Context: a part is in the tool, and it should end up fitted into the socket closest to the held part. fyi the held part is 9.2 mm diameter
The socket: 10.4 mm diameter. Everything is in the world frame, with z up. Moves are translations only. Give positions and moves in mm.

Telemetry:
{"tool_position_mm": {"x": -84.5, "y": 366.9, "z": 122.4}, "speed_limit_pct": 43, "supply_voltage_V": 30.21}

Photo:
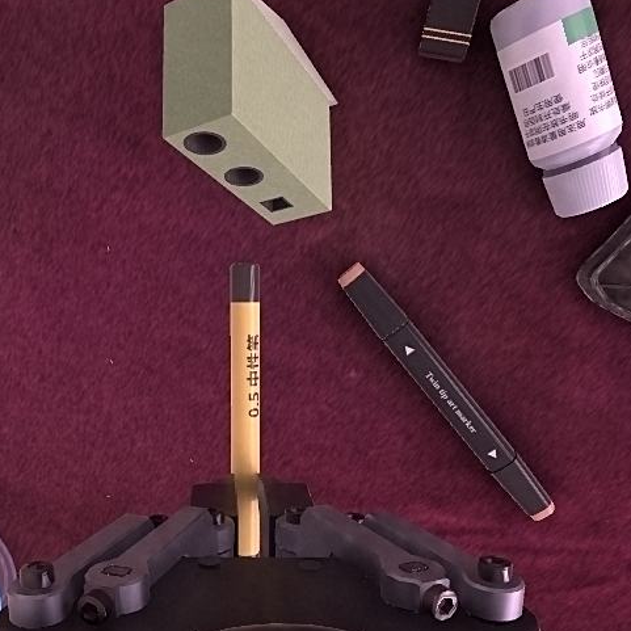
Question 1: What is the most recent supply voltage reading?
30.21 V

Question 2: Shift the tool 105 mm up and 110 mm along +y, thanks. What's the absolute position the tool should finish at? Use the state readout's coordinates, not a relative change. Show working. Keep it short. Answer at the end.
Now at {"x": -84.5, "y": 366.9, "z": 122.4}
Move by {"x": 0.0, "y": 110.0, "z": 105.0}
x: -84.5 + 0.0 = -84.5
y: 366.9 + 110.0 = 476.9
z: 122.4 + 105.0 = 227.4
=> {"x": -84.5, "y": 476.9, "z": 227.4}
